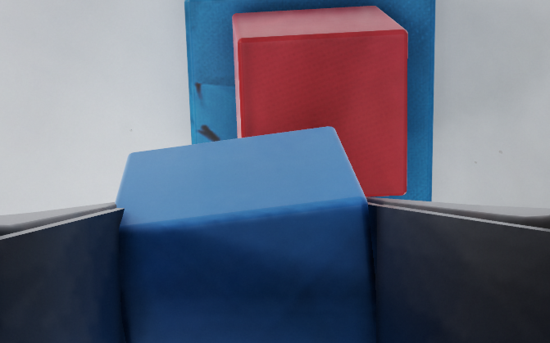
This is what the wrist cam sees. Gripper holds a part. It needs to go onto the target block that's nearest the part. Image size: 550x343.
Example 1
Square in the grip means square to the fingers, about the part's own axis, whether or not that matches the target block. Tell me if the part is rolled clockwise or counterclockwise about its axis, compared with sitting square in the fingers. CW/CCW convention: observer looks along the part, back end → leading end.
counterclockwise
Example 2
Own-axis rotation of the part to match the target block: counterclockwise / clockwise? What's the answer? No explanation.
clockwise
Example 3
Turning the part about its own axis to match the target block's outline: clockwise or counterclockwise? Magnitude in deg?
5.5 deg clockwise
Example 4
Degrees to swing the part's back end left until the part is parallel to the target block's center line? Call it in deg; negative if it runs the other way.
-0.4
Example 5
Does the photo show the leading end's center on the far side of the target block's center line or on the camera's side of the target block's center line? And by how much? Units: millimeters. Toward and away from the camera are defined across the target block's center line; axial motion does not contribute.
4.6 mm to the far side
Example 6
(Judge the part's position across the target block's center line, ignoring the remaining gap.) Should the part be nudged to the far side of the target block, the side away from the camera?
No
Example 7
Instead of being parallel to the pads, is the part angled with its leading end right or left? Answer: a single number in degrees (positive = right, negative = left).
0.3
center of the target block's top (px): (324,119)
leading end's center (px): (242,232)
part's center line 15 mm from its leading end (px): (245,278)
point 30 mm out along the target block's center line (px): (349,177)
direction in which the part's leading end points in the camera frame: [0.07, -0.27, 0.96]
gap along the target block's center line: 30.2 mm
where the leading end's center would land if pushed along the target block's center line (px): (236,165)
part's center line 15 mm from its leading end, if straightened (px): (246,278)
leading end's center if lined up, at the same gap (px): (349,177)
